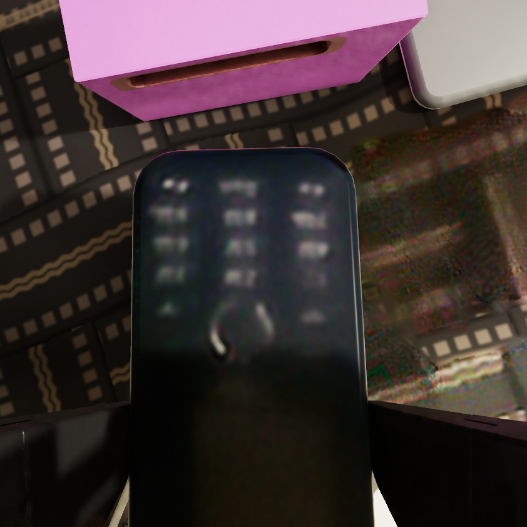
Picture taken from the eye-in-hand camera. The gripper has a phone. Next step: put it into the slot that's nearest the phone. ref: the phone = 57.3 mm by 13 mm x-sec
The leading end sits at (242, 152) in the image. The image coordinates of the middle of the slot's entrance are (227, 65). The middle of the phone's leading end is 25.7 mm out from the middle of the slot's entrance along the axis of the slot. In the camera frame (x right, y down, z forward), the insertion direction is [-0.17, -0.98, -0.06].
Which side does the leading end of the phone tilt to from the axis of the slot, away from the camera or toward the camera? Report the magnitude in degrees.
Away, 12.6°
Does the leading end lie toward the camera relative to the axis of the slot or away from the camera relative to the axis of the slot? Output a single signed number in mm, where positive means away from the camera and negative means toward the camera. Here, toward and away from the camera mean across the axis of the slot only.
-9.6
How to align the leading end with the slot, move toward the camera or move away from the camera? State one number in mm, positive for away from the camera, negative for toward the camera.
9.6
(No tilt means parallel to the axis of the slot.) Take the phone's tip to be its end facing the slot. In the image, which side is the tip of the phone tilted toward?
Right
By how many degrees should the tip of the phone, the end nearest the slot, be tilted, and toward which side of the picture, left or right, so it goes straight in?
8.2° to the left
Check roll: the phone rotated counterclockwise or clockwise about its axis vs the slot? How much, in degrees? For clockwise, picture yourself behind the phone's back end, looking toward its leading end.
Clockwise, 2.0°
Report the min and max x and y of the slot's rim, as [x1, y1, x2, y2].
[121, 38, 333, 88]
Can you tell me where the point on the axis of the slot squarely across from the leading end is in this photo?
(243, 154)
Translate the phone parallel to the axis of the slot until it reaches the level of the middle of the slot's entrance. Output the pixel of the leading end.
(226, 56)
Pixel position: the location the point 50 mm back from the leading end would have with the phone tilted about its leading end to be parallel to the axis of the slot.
(273, 333)
